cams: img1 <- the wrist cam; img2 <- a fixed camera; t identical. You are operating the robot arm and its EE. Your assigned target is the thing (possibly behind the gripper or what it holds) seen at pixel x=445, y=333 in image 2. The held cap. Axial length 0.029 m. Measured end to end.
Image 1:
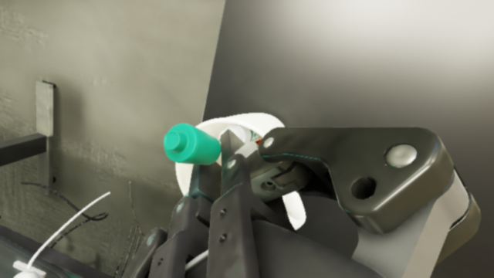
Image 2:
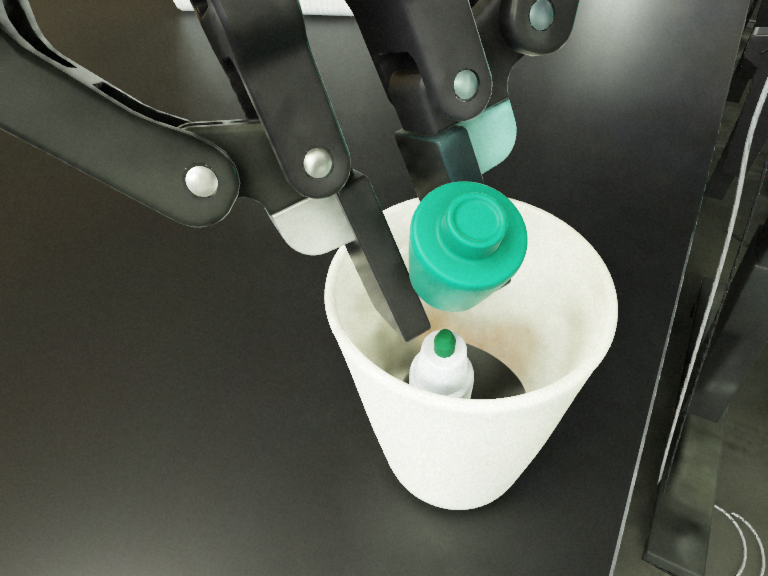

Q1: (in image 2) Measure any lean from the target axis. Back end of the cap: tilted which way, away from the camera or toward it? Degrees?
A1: Toward the camera, 27°
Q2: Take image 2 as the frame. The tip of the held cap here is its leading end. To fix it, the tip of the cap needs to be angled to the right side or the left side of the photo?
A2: It needs to be angled to the right side.
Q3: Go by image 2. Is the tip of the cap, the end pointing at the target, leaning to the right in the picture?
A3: No
